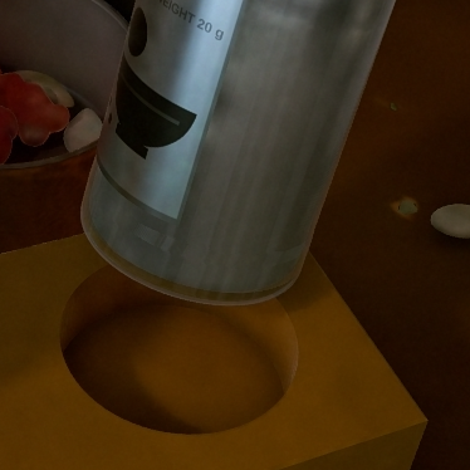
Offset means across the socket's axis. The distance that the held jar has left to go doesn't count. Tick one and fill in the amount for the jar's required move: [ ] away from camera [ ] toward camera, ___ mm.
Toward camera, 18.7 mm
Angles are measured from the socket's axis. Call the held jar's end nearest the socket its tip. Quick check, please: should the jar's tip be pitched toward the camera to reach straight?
No
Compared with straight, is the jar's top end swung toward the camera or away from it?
The top end is swung away from the camera.
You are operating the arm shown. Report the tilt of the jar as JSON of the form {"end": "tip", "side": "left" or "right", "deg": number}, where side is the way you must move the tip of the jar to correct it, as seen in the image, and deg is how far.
{"end": "tip", "side": "right", "deg": 6}
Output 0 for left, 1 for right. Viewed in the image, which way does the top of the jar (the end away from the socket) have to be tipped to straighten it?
0
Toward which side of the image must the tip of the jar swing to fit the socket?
Right
